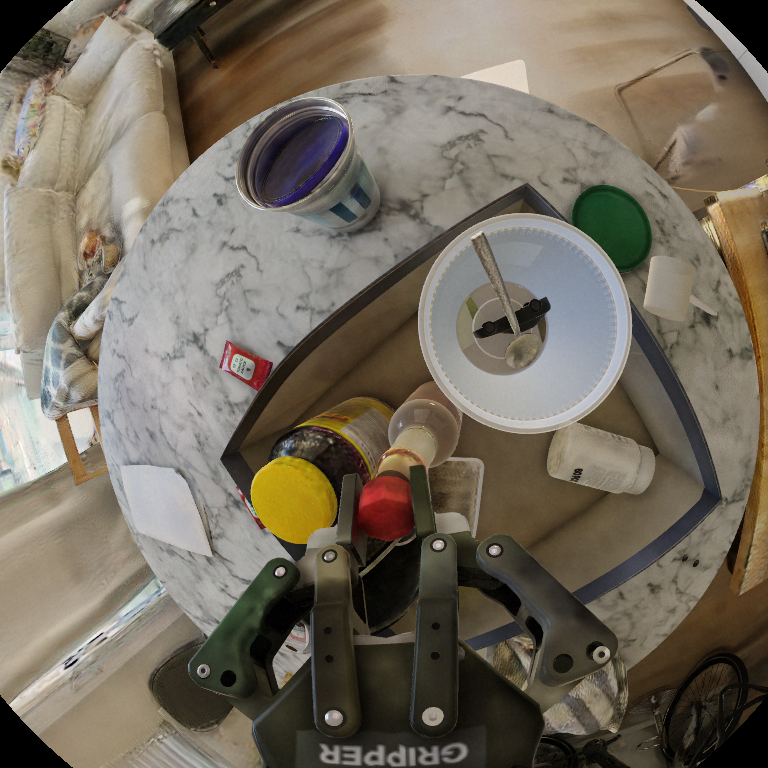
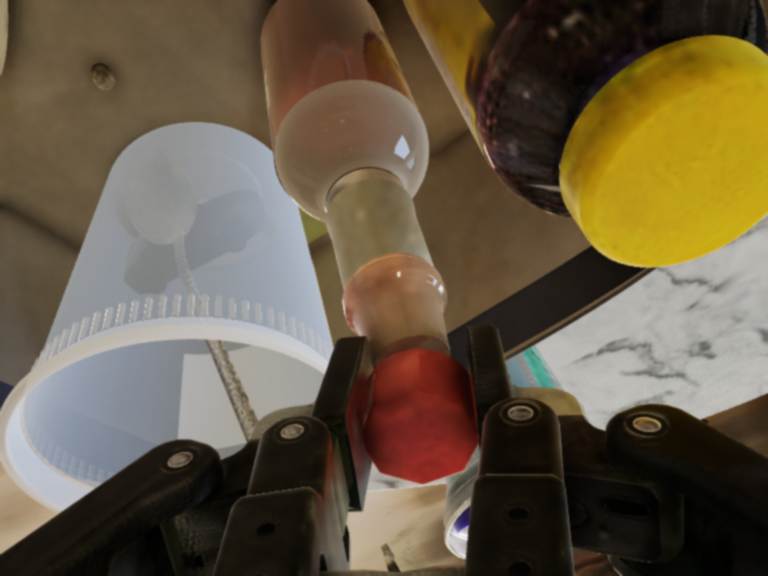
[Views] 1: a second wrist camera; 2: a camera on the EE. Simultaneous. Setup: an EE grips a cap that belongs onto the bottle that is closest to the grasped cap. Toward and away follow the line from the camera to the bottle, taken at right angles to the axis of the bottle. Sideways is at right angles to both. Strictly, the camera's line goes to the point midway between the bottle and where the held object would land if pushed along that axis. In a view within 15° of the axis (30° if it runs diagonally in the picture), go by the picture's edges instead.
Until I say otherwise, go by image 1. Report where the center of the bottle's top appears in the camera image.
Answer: (392, 487)

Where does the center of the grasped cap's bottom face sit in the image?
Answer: (387, 498)

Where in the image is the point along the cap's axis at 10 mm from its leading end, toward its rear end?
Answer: (387, 513)

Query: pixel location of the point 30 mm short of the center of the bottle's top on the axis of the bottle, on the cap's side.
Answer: (372, 520)

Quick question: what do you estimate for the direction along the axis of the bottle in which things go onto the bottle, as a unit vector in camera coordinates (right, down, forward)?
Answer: [0.26, -0.15, 0.95]

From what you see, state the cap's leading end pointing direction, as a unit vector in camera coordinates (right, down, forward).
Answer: [0.03, -0.38, 0.93]

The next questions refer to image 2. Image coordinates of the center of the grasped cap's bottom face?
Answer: (419, 394)

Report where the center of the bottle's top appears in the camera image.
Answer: (412, 362)

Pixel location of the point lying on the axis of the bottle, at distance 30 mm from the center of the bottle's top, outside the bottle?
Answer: (444, 476)

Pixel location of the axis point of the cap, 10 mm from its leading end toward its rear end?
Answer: (419, 425)

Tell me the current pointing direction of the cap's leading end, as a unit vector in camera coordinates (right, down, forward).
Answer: [0.04, -0.50, 0.86]

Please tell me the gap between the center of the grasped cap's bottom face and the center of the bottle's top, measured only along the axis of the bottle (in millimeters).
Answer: 9.6 mm

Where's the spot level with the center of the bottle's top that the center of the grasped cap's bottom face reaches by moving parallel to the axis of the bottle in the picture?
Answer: (410, 361)

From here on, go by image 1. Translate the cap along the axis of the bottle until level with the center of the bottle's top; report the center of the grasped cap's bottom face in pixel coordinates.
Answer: (393, 488)

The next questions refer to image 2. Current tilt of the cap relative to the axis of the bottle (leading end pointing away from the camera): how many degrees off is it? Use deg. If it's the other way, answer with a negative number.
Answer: +16

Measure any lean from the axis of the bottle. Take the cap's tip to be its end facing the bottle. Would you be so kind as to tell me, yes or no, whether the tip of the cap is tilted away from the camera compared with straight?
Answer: Yes

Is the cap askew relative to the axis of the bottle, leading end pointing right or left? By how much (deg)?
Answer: Right, 10°

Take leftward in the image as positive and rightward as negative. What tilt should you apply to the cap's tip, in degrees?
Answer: 10°

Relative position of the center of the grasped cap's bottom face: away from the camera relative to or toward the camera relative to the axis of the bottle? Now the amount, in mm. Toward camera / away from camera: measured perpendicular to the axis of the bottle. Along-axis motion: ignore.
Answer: Toward, 0.4 mm

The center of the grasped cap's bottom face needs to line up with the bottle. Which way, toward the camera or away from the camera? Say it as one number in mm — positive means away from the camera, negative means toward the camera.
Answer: +0.4
